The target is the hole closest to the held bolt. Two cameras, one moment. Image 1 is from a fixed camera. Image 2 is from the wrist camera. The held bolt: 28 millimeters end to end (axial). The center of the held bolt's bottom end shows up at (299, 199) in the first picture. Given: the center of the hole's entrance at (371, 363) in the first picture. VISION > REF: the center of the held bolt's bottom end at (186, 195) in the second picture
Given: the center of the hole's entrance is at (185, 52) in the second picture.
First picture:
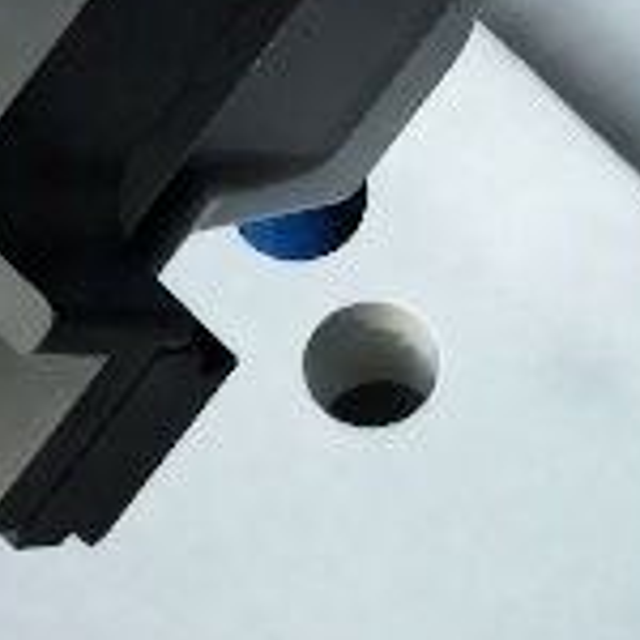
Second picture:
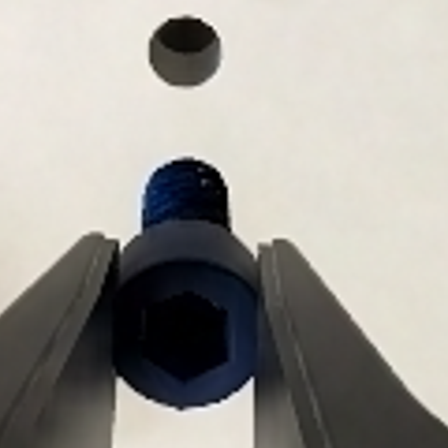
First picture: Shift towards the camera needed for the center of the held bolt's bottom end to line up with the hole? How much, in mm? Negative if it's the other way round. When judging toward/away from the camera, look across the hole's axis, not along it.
-3
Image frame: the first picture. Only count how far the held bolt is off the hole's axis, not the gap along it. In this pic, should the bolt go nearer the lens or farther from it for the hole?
Farther
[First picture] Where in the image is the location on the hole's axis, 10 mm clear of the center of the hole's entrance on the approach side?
(364, 304)
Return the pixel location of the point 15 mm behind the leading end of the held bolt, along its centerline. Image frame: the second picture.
(185, 261)
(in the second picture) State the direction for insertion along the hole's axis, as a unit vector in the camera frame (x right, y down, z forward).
[0.03, -0.22, 0.98]
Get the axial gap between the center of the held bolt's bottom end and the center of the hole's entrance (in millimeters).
34
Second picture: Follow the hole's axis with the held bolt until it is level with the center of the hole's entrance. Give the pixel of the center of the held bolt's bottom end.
(189, 86)
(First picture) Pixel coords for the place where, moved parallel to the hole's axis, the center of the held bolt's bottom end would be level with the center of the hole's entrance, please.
(329, 412)
